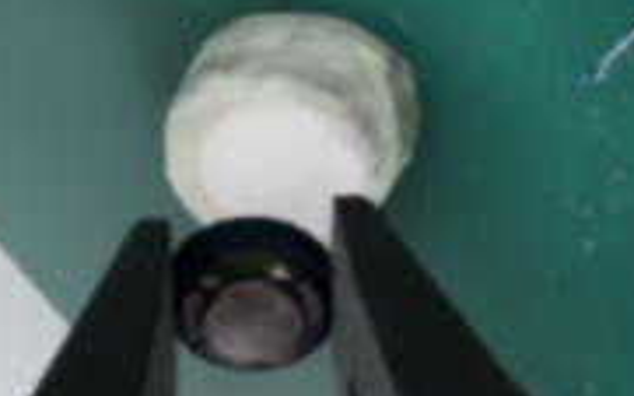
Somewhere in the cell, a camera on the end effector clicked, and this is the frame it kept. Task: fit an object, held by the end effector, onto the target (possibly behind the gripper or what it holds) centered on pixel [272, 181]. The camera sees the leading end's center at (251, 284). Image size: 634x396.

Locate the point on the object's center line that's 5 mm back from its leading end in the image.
(253, 325)

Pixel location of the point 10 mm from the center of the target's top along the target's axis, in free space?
(253, 247)

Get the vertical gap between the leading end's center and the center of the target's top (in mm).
16.7

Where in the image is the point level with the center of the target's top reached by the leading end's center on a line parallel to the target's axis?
(284, 168)

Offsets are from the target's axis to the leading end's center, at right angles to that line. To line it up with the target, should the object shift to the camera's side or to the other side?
the other side

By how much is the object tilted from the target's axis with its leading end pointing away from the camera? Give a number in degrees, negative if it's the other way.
3

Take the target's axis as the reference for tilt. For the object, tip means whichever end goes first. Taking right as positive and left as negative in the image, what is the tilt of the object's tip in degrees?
-13°

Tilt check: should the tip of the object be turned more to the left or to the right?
right

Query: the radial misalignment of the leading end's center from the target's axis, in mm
2.2
